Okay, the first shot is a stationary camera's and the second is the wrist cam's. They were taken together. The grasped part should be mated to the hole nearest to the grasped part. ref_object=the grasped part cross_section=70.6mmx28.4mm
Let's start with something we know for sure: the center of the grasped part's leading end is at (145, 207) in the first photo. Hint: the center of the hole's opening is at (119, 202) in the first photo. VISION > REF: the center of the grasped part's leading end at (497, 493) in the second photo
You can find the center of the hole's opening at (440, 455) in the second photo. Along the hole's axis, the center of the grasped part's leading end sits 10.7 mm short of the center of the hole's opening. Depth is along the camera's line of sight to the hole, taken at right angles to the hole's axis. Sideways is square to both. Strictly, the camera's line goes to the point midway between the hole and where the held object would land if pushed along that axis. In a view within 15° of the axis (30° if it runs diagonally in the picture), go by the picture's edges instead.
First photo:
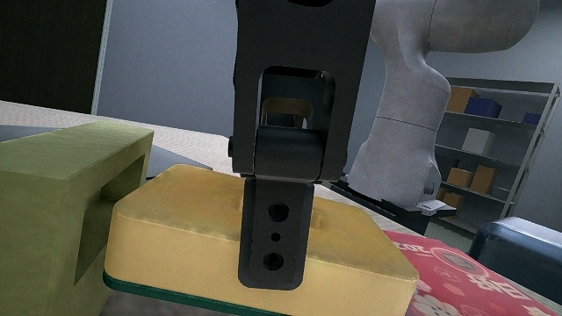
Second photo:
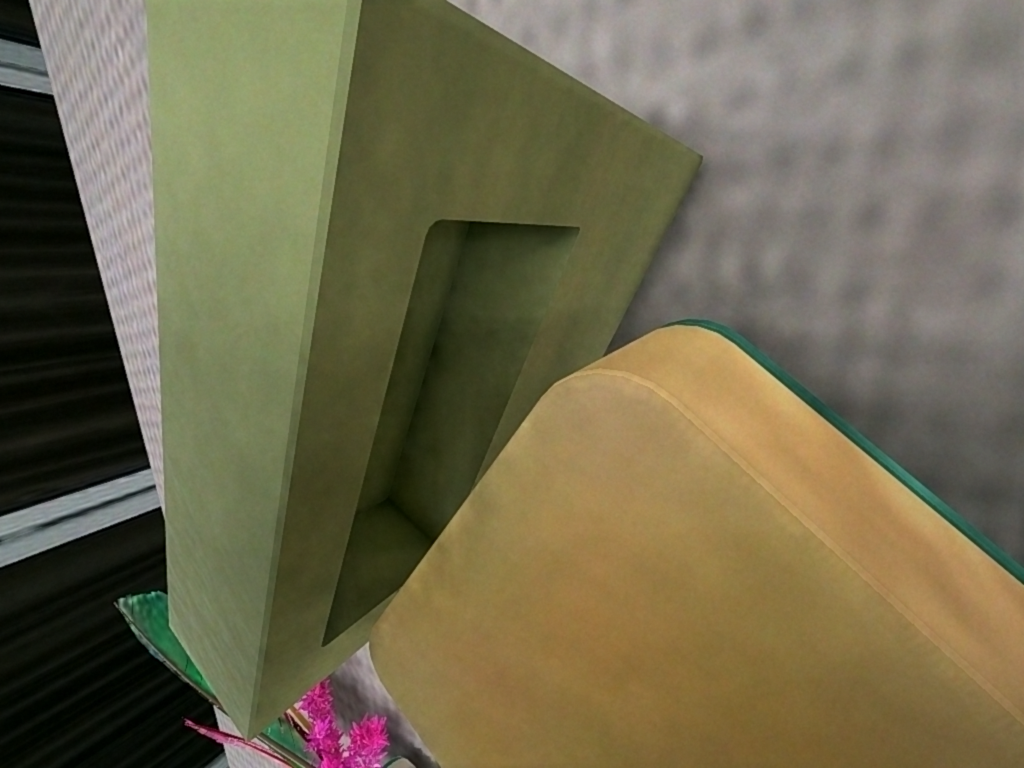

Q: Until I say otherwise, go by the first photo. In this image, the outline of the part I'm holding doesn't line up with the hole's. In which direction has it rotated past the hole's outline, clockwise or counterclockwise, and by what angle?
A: Counterclockwise, 2°.

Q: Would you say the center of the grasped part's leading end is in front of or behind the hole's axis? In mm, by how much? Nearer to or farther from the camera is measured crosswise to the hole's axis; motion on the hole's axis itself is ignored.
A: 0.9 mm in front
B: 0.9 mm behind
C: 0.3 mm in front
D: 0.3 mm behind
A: B

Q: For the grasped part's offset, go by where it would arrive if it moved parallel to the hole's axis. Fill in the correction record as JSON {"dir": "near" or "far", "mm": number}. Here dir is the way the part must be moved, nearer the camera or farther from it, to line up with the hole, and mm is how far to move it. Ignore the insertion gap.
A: {"dir": "near", "mm": 0.9}
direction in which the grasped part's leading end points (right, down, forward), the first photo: [-0.97, -0.25, -0.08]
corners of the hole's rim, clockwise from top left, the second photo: (430, 218), (581, 226), (445, 552), (319, 650)
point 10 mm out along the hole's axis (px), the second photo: (488, 495)

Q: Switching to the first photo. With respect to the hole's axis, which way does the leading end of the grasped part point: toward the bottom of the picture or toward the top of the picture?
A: up
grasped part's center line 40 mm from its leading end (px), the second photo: (716, 734)

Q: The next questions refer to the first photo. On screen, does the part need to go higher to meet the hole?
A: Yes

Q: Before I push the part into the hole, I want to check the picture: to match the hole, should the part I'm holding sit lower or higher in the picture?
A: higher

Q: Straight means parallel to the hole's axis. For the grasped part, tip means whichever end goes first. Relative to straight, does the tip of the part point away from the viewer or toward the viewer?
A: away

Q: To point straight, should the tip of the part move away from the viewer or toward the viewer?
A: toward
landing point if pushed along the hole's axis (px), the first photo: (119, 203)
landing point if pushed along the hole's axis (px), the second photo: (446, 449)
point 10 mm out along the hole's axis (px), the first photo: (143, 205)
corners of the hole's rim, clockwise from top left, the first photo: (86, 199), (145, 152), (136, 203), (73, 288)
